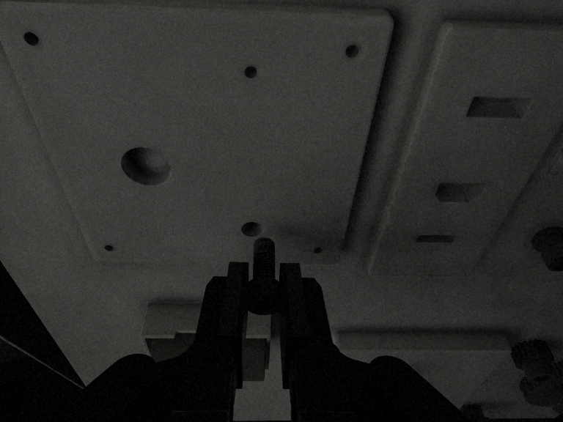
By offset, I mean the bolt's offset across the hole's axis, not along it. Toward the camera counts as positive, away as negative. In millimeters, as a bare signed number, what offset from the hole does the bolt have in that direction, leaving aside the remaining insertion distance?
3
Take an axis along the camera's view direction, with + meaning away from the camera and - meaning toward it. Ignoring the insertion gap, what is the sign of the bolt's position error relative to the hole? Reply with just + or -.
-
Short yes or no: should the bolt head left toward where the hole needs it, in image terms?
Yes
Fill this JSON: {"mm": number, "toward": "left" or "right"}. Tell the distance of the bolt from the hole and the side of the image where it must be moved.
{"mm": 5, "toward": "left"}
